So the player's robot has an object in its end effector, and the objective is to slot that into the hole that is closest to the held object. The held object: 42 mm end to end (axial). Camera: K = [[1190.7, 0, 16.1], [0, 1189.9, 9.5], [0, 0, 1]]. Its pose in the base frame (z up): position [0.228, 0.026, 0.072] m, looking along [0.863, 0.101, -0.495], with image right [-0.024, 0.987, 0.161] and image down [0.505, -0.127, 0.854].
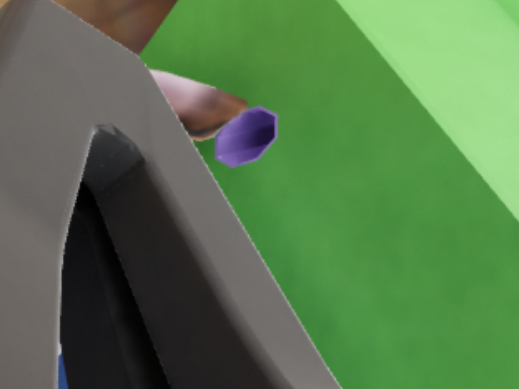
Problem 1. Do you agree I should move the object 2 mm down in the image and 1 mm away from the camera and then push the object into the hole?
Not yet. Tilt the object's back end 19.9 degrees down in the image and 8.1 degrees away from the camera, pivoting on its leading end. Then make that move, and guide it straight in.
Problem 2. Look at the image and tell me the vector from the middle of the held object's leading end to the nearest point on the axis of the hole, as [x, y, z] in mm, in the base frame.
[1.1, -0.2, 1.3]
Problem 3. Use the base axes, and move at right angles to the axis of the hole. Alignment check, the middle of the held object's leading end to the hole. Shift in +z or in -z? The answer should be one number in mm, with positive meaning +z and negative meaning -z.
1
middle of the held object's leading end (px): (229, 124)
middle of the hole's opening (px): (245, 137)
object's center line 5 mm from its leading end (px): (196, 113)
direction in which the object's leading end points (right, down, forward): [0.74, 0.27, 0.62]
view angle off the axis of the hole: 43.2 degrees
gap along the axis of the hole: 3 mm
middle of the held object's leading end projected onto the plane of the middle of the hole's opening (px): (246, 120)
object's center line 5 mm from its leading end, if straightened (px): (194, 132)
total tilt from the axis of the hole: 21.5 degrees
